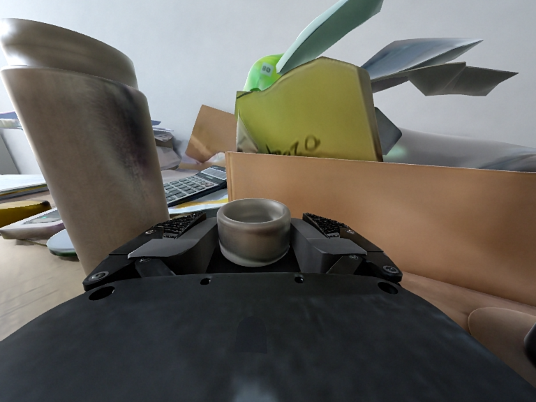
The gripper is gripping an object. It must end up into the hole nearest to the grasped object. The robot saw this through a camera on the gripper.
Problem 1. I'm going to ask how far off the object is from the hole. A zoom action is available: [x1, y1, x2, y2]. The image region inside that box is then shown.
[200, 170, 350, 320]
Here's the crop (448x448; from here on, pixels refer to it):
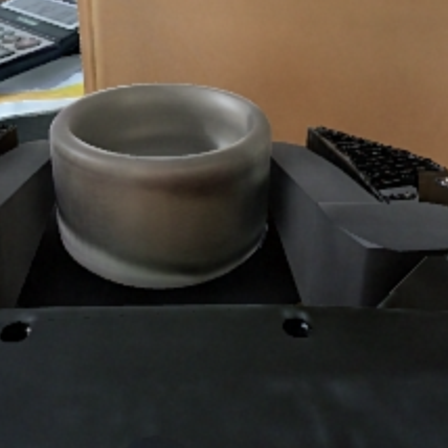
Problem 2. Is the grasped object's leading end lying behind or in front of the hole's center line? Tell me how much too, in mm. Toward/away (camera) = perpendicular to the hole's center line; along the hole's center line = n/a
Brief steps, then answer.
Leading end at x=164, y=223, hole at x=167, y=218
Gap along the axis ≈ 1.5 mm
Pushed straight in, it lands at x=164, y=227
Its miss has a component of 9.0 px toward the viewer
Scale that way ≈ 1.83 px/mm
Offset = 9.0 / 1.83 = 4.9 mm
So: in front, 4.9 mm
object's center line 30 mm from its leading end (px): x=163, y=134
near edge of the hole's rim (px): x=168, y=288
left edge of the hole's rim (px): x=66, y=221
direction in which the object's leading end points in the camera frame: [-0.02, 0.94, 0.33]
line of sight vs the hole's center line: 57°
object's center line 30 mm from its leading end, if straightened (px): x=163, y=134
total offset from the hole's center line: 5.0 mm
